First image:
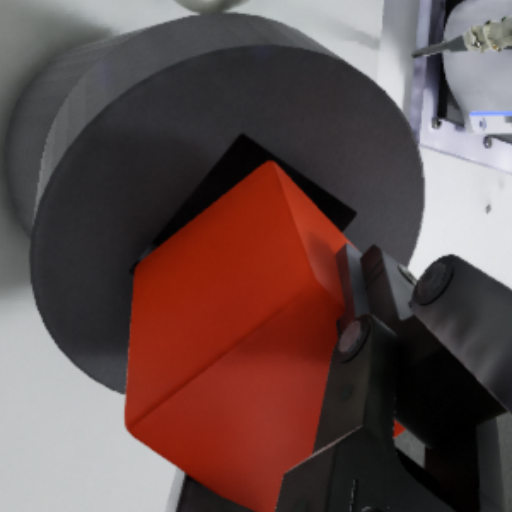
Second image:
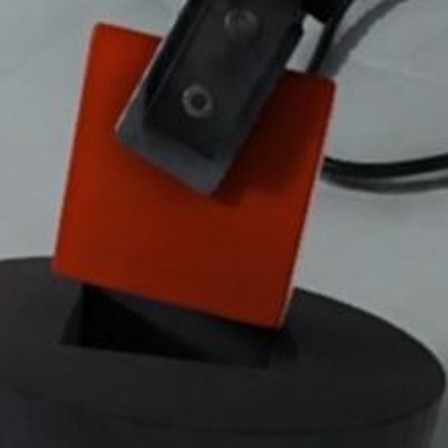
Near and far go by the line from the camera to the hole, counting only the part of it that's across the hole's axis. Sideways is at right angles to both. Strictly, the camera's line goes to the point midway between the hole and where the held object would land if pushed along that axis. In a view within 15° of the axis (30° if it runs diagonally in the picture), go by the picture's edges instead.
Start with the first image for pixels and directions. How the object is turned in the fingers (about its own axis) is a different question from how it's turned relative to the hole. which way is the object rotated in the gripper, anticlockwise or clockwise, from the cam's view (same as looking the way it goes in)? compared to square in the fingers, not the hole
clockwise
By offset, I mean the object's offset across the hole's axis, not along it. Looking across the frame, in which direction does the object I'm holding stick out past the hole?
To the left.
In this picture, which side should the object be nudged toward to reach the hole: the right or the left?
It should be nudged toward the right.
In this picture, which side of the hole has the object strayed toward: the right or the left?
It has strayed toward the left.
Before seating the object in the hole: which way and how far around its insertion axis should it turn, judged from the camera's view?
counterclockwise 10.0°
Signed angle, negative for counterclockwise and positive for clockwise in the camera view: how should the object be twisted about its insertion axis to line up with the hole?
-10.0°
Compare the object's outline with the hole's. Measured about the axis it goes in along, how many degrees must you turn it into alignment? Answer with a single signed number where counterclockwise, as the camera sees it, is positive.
+10.0 degrees
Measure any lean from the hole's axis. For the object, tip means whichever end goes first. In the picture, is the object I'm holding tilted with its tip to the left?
No
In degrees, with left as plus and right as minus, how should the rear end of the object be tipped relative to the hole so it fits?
-8.0°
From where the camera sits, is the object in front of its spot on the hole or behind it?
behind
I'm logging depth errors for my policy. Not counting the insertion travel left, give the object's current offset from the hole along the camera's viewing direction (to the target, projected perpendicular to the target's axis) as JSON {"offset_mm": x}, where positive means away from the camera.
{"offset_mm": 2.0}
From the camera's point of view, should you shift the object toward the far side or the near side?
The near side
